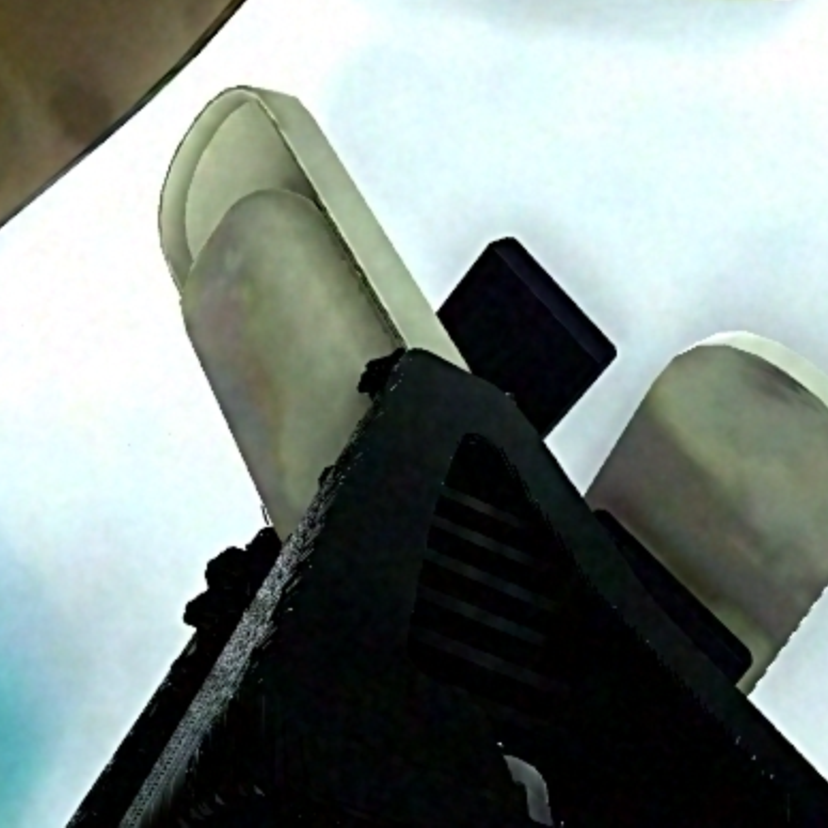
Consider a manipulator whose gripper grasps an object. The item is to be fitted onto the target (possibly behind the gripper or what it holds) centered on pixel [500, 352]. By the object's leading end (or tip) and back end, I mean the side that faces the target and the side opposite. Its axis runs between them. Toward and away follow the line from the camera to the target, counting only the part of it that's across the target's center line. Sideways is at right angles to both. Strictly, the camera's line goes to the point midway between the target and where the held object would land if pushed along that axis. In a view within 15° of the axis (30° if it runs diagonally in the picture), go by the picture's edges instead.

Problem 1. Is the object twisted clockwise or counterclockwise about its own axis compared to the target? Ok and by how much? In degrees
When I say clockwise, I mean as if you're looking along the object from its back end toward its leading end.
1° counterclockwise
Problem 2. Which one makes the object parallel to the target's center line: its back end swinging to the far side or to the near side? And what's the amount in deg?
4° to the near side
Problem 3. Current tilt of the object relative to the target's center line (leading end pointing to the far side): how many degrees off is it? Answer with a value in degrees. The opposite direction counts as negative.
-4
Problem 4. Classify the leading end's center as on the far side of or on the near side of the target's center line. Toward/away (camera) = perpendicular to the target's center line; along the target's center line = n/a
Near side
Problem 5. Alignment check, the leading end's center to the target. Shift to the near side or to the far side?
Far side
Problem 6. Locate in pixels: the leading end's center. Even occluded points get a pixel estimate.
(375,408)
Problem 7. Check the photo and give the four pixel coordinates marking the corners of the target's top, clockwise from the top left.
(488,238), (602,364), (513,466), (409,341)
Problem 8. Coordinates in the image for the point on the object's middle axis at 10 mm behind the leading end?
(317,412)
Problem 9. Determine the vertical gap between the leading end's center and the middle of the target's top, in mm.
42.5
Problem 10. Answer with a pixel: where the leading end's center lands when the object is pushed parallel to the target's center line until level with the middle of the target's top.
(536,331)
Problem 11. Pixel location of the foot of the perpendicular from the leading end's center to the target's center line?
(335,431)
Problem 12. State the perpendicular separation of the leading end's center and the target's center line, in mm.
8.1
